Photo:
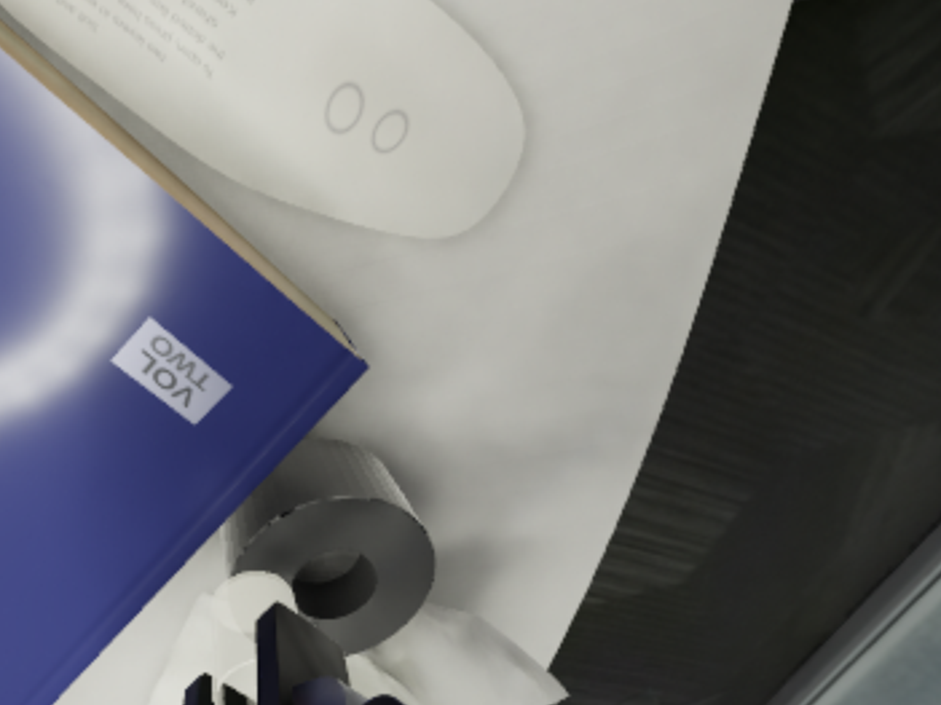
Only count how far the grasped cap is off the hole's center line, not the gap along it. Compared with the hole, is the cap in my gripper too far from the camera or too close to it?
It's too close to the camera.
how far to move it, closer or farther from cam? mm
farther, 19 mm
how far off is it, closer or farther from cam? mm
closer, 19 mm
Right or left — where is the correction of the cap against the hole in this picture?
Right
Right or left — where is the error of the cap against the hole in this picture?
Left
